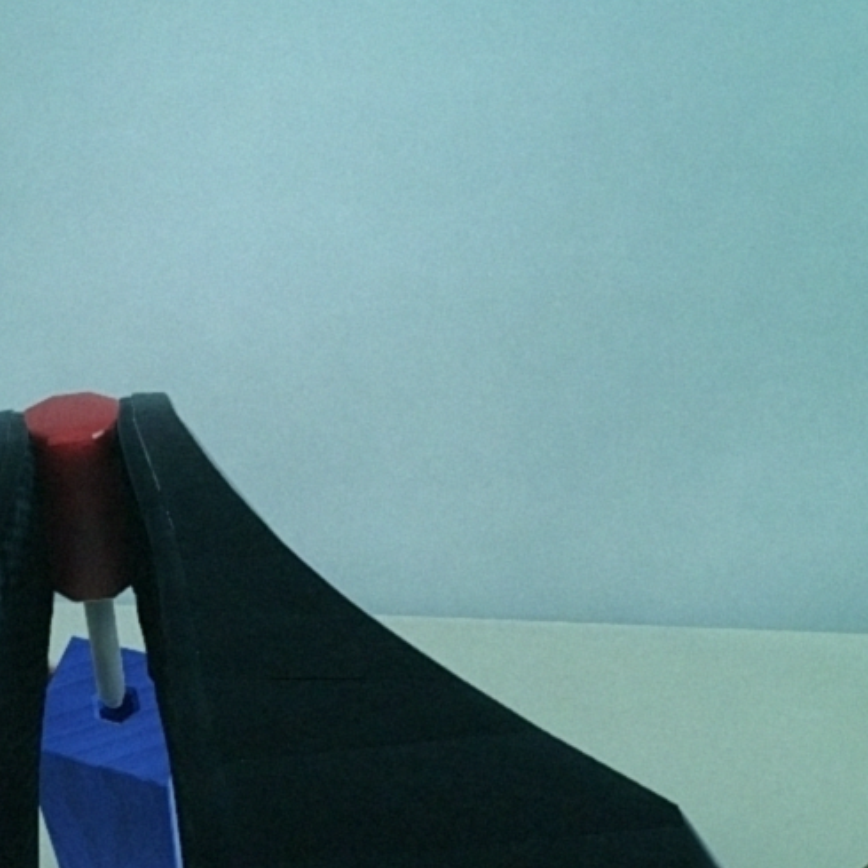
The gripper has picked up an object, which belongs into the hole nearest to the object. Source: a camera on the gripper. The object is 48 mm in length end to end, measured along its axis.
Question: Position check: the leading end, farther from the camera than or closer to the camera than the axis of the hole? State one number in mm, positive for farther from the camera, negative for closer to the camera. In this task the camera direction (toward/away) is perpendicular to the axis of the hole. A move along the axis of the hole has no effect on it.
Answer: -3
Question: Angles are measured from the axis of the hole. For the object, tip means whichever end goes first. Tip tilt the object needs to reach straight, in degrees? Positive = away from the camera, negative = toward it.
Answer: +9°
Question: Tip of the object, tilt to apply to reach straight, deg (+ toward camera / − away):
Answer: -9°
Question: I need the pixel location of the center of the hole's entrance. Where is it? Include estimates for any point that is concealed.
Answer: [116, 703]
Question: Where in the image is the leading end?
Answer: [113, 704]
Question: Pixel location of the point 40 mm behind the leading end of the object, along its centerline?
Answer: [79, 470]
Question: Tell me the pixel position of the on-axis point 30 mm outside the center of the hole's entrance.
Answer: [94, 569]
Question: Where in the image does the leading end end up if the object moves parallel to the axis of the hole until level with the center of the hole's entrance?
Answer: [116, 722]
